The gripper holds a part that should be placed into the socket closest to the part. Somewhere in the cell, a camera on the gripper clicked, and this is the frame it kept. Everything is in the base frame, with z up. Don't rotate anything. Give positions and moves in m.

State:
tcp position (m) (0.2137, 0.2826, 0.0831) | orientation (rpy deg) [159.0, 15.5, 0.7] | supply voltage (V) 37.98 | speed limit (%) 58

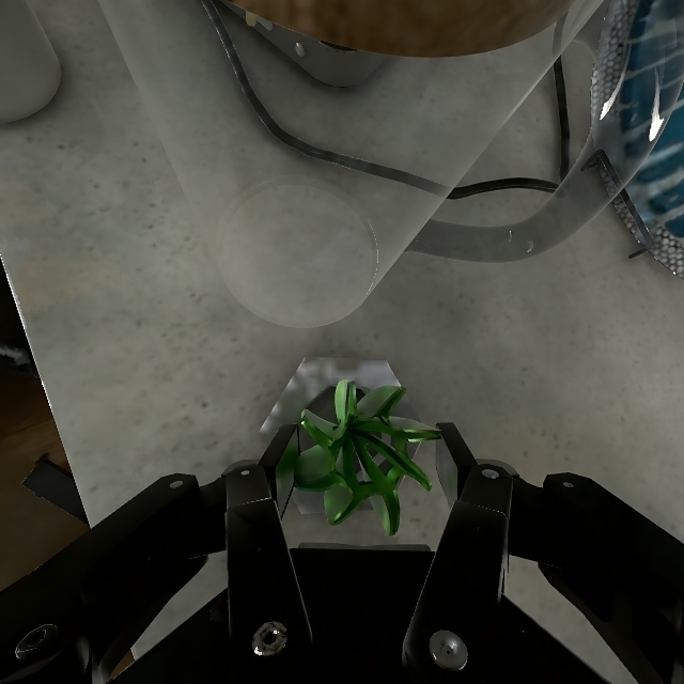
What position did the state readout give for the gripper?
(0.2137, 0.2826, 0.0831)
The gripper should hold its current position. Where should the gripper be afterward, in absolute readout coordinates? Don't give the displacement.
(0.2137, 0.2826, 0.0831)
